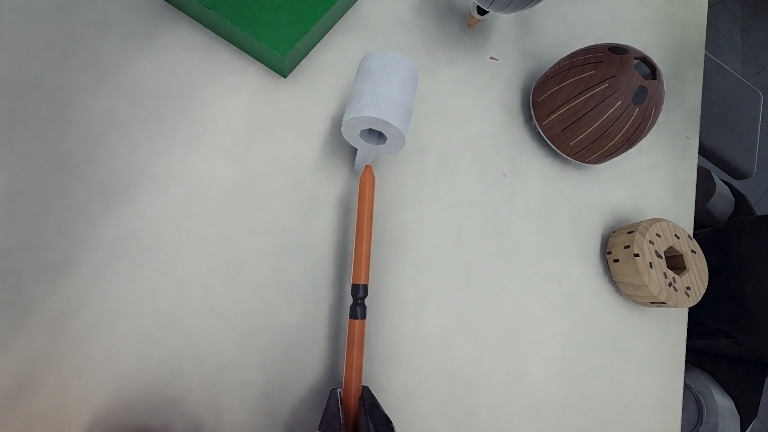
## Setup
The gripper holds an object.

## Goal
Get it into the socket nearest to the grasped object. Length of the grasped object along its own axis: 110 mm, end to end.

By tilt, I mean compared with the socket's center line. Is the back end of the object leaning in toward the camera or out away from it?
away

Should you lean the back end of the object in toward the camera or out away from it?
toward

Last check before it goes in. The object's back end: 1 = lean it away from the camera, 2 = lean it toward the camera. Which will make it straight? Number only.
2

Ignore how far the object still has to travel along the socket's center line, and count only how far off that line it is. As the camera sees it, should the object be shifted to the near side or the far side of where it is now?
the near side

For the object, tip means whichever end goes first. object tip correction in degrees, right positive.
9

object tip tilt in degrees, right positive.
-9

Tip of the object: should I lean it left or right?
Right.
